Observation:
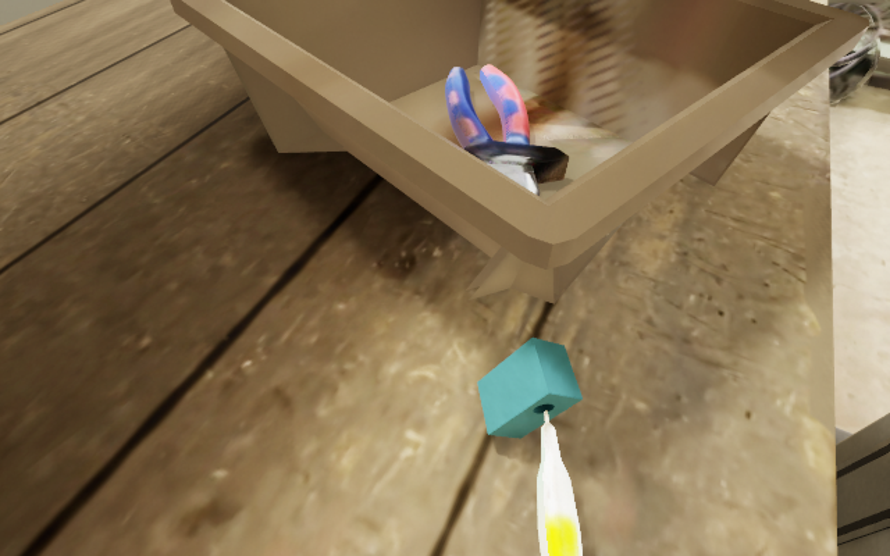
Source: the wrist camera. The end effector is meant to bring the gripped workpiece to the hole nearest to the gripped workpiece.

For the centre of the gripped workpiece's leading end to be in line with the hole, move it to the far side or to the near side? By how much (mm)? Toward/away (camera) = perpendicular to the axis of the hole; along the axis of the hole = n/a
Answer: Far side, 2.3 mm
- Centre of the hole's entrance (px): (543, 408)
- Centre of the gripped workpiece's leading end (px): (545, 411)
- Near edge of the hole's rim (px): (542, 404)
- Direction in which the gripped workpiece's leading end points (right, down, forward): [0.02, -0.78, 0.62]
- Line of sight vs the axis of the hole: 68.0 degrees
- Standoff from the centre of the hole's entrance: 2.3 mm
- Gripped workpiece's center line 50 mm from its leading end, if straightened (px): (581, 536)
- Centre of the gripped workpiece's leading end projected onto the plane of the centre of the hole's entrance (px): (544, 406)
